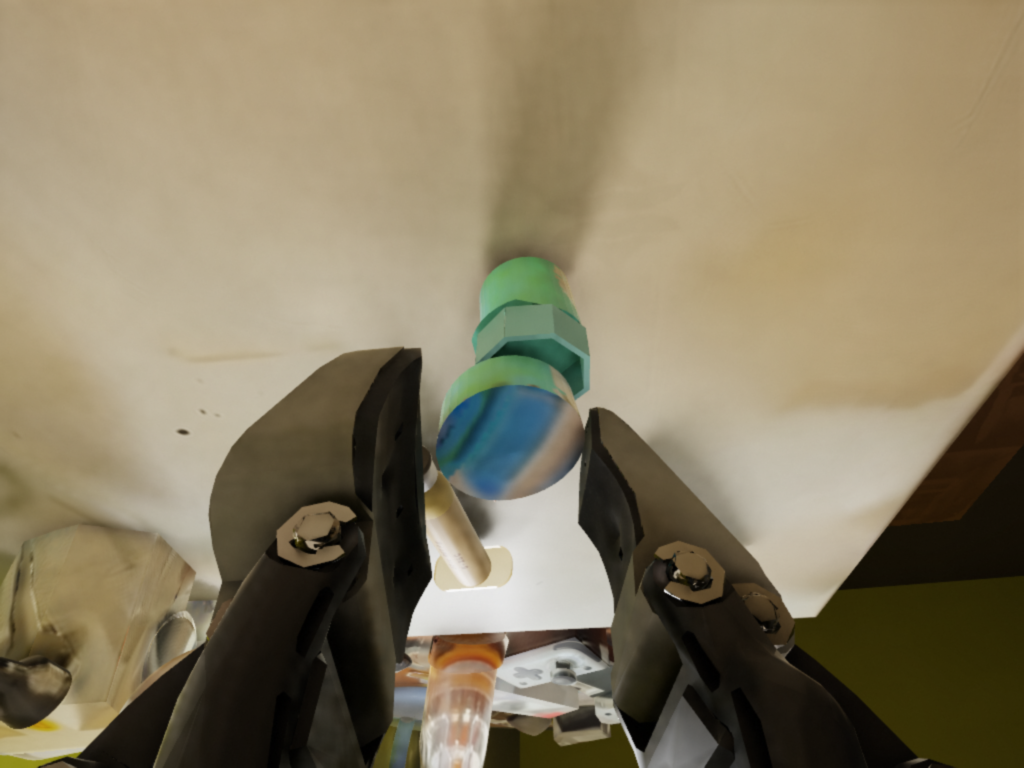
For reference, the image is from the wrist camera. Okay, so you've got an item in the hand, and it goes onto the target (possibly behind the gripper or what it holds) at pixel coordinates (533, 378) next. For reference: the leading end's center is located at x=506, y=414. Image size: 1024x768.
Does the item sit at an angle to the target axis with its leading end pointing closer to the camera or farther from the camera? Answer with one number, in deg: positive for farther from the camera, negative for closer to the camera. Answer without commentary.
16
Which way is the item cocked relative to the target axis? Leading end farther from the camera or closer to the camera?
farther
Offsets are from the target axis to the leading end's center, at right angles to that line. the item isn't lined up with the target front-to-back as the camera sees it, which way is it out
back, away from the camera
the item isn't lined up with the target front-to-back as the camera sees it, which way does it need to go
forward, toward the camera
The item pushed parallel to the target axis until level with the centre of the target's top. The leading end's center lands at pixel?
x=507, y=395
